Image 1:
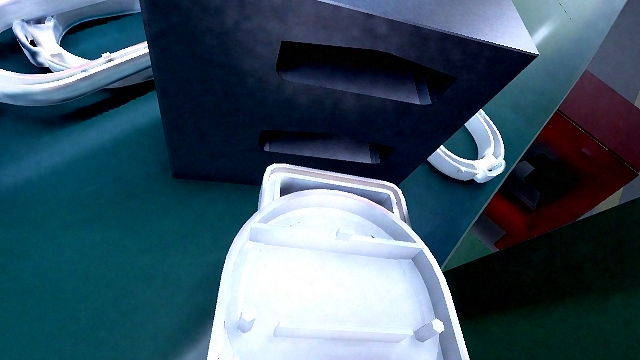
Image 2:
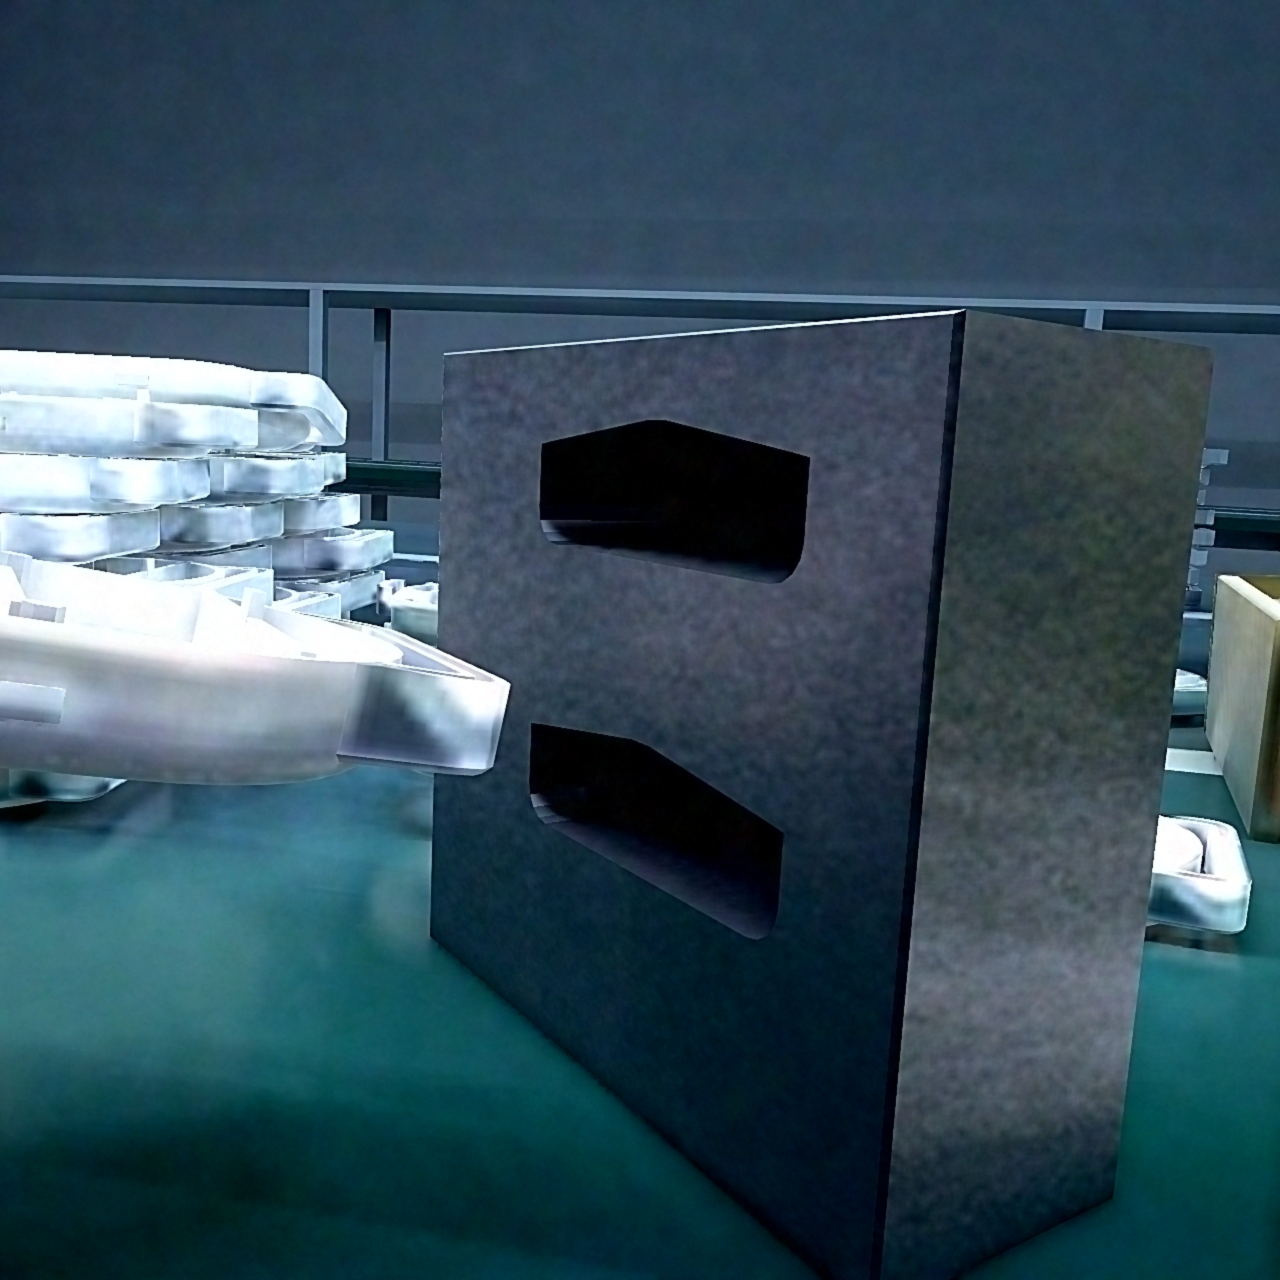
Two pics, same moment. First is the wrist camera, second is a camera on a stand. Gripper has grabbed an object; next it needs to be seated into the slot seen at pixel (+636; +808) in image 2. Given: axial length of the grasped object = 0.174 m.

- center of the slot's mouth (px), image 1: (328, 146)
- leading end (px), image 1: (331, 182)
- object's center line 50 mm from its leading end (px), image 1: (342, 334)
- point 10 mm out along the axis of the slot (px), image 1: (330, 166)
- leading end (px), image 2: (439, 694)
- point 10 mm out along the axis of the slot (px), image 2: (574, 818)
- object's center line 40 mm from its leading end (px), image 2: (101, 645)
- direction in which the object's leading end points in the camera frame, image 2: [0.84, 0.16, 0.51]
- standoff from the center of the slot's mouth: 27.0 mm
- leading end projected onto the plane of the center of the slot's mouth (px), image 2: (618, 680)
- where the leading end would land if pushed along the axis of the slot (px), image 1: (327, 121)
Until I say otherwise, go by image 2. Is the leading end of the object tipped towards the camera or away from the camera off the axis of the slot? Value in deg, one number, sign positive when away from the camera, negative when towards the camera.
-1
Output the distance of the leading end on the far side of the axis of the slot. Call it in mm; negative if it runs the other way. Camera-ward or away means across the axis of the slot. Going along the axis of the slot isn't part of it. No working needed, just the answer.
1.0
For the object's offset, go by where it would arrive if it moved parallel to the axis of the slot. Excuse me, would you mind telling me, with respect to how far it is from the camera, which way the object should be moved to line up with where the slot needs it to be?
Nearer the camera
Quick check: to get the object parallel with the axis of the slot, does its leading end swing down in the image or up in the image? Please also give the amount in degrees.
up, 12 degrees
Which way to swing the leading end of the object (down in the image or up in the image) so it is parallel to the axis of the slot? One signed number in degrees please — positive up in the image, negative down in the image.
12
